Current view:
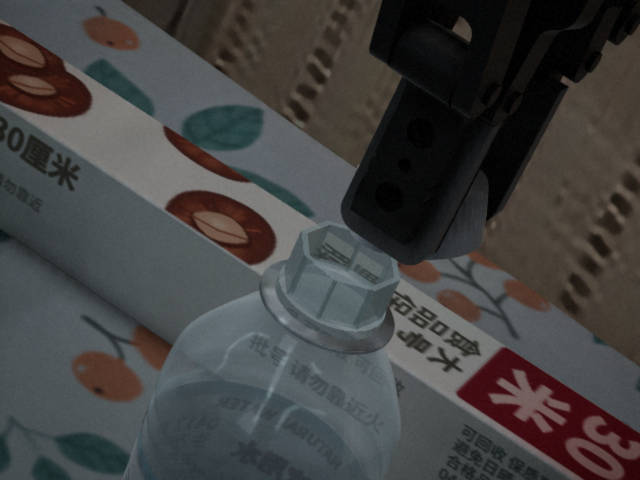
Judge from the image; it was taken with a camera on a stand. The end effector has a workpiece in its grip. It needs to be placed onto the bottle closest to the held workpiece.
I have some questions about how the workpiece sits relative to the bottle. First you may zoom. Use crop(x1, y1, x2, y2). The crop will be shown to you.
crop(210, 90, 550, 430)
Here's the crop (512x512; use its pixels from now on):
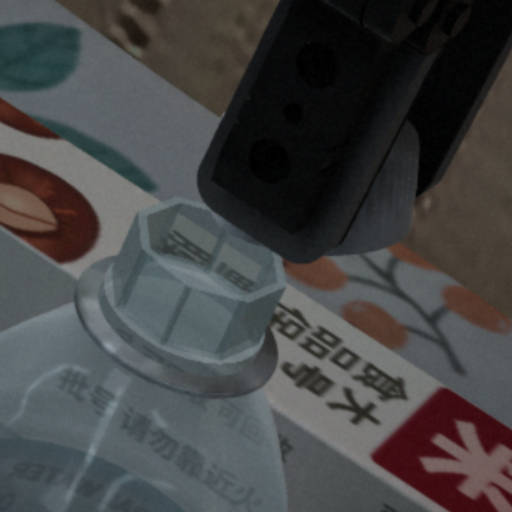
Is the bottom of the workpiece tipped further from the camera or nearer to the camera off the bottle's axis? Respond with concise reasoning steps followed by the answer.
If it were straight, the workpiece would be seen about 60° from end-on
It's seen about 68° from end-on
Its top leans 68 - 60 = 8° further from the camera, so its bottom points nearer to the camera
=> Nearer
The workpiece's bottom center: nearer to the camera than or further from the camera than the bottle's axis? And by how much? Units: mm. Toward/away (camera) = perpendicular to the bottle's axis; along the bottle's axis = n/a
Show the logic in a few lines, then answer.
Bottom at (311, 217), bottle at (212, 248)
Gap along the axis ≈ 9.5 mm
Pushed straight on, it lands at (287, 267)
Its miss has a component of 15.2 px further from the camera
Scale that way ≈ 3.51 px/mm
Offset = 15.2 / 3.51 = 4.3 mm
=> 4.3 mm further
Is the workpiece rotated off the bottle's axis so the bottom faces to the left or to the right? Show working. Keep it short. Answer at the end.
Bottom at (311, 217)
10 mm back along its center line: (316, 153)
If it were straight, that would be at (337, 163)
The difference has a component of 22.7 px to the left
At about 6.88 px/mm, that's 22.7 / 6.88 = 3.3 mm
Its top leans asin(3.3 / 10) = 19° that way, so its bottom points to the right
=> Right
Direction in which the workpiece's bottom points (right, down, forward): [-0.06, 0.92, 0.38]
